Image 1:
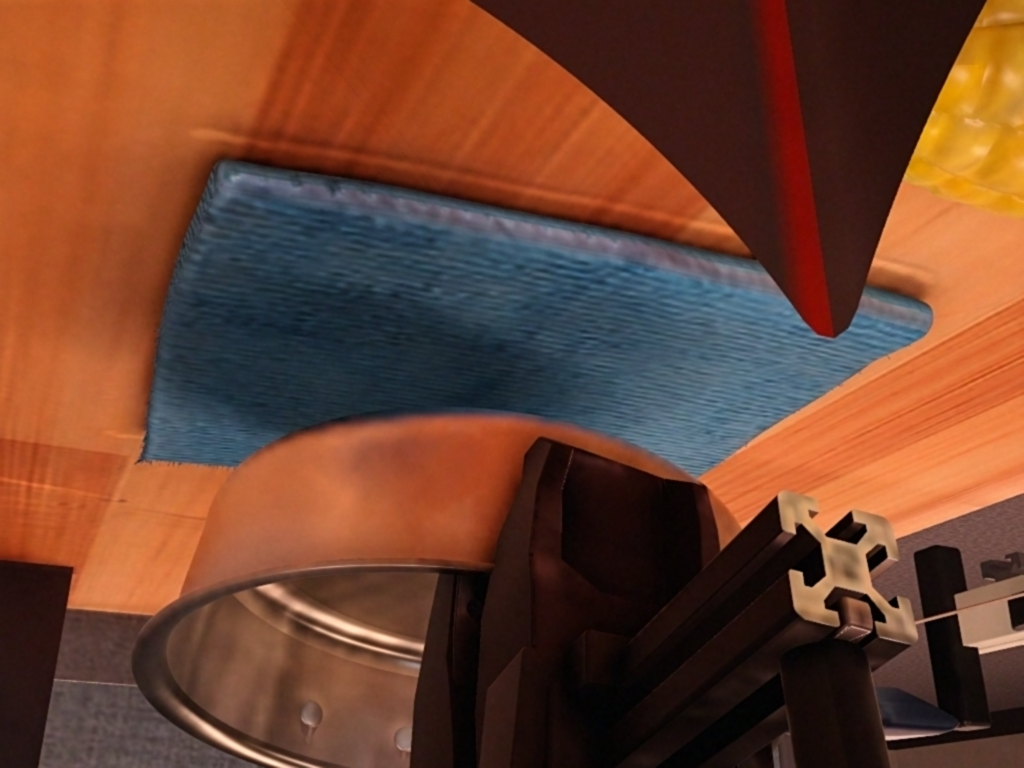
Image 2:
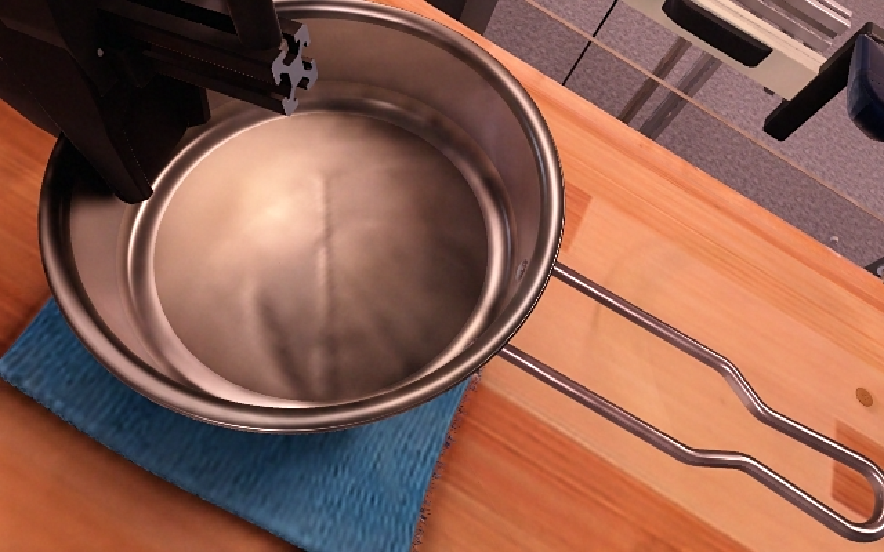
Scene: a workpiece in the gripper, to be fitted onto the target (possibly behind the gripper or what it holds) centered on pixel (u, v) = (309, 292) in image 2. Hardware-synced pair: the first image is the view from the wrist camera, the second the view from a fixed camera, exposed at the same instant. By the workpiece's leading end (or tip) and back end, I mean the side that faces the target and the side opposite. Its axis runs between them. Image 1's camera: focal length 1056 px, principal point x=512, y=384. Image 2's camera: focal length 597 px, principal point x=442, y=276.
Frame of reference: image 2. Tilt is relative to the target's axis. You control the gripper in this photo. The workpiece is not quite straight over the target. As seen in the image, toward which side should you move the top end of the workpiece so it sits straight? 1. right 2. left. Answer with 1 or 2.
1

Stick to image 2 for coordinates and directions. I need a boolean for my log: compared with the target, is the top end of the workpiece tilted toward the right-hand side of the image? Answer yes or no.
no

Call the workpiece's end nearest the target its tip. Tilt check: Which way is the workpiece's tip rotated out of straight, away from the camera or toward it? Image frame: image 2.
The tip is rotated 5° away from the camera.

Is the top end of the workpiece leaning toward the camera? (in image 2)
Yes

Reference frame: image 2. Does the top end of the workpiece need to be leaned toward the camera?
No

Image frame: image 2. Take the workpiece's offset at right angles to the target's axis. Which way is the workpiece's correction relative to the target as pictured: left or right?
Left

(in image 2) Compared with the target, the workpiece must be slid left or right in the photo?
Left
